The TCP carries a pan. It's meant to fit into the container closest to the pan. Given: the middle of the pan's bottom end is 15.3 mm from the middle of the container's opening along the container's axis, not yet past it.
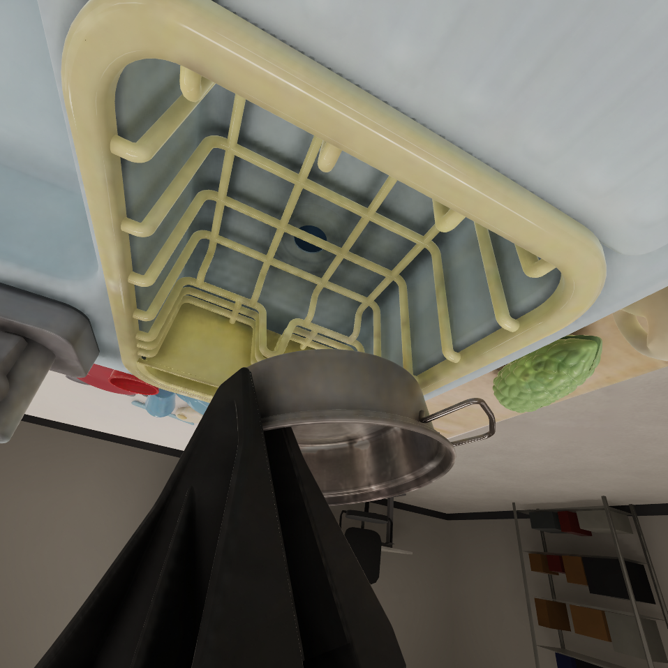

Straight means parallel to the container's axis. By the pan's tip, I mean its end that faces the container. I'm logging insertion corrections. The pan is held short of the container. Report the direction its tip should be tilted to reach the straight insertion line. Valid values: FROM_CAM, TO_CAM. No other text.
TO_CAM
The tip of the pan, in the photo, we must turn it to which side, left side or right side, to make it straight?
right
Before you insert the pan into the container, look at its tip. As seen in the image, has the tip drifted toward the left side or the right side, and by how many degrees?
The left side, 10 degrees
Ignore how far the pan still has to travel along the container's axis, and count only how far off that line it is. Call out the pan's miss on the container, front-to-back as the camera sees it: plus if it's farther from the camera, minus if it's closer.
+15.5 mm
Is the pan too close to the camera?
No.
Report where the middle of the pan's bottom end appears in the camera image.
(318, 406)
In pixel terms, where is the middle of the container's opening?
(281, 352)
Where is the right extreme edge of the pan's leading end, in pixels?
(411, 409)
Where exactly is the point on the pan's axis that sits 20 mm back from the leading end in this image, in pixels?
(321, 450)
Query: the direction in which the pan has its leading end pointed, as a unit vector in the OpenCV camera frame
[-0.04, -0.80, 0.60]
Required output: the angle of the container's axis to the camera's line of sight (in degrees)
60
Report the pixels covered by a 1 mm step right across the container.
2.3
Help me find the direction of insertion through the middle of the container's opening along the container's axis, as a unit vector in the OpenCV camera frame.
[0.15, -0.85, 0.51]
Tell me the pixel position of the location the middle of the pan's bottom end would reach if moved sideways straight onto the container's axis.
(274, 383)
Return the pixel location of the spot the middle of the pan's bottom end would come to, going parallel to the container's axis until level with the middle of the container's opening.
(323, 376)
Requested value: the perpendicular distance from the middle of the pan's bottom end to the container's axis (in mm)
25.6
